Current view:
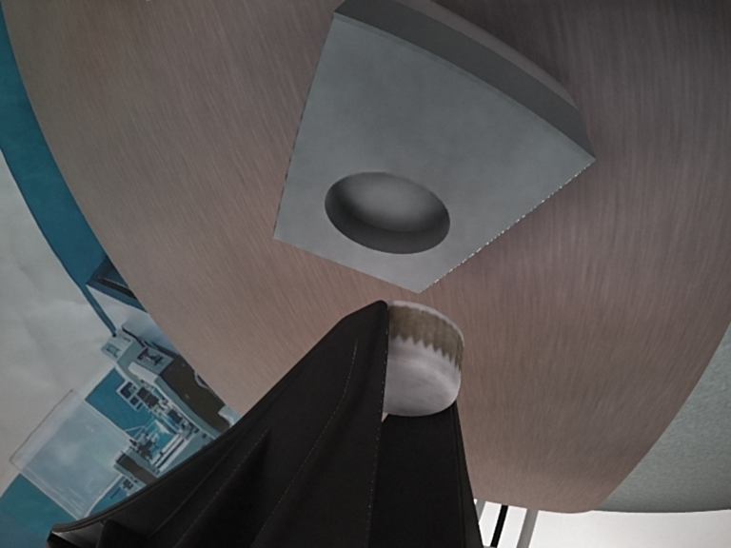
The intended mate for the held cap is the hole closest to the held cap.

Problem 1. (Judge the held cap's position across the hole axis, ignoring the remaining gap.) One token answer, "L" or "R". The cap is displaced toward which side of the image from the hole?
R
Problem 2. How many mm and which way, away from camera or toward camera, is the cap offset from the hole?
7.2 mm away from the camera.
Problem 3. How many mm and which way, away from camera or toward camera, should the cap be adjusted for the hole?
7.2 mm toward the camera.
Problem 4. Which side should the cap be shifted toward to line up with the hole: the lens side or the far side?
the lens side
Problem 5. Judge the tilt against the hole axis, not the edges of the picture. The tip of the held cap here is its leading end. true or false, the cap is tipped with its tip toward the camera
false
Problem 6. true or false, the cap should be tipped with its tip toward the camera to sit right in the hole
true
